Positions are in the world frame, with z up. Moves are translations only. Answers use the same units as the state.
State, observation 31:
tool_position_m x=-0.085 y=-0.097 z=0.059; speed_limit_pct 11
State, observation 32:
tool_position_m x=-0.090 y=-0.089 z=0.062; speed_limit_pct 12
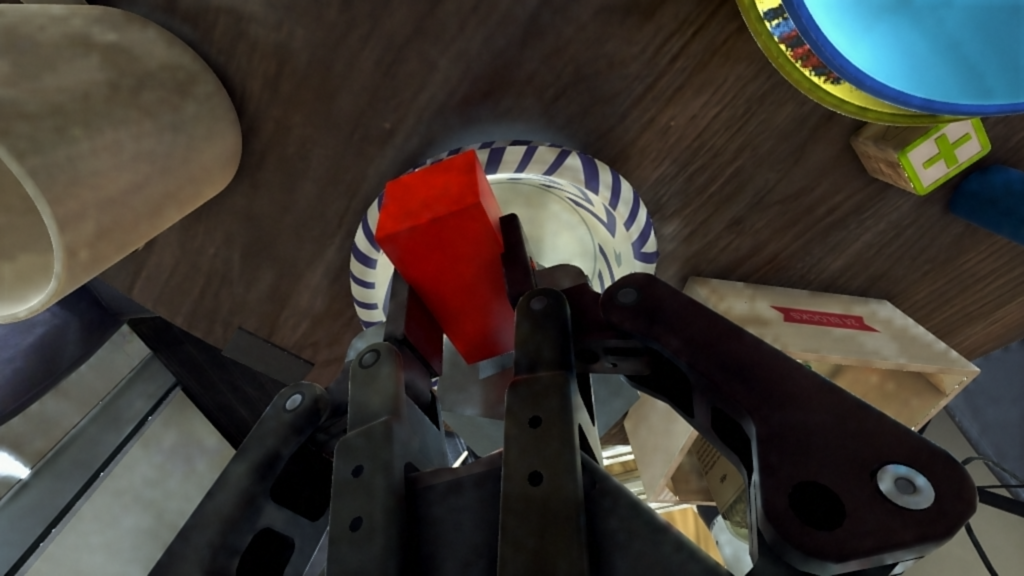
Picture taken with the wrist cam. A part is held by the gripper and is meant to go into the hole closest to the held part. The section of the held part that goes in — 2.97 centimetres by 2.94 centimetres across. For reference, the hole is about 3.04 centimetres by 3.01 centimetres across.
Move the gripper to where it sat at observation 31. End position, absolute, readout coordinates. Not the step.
x=-0.085 y=-0.097 z=0.059
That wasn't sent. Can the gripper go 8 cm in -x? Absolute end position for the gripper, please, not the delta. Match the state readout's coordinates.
x=-0.170 y=-0.089 z=0.062
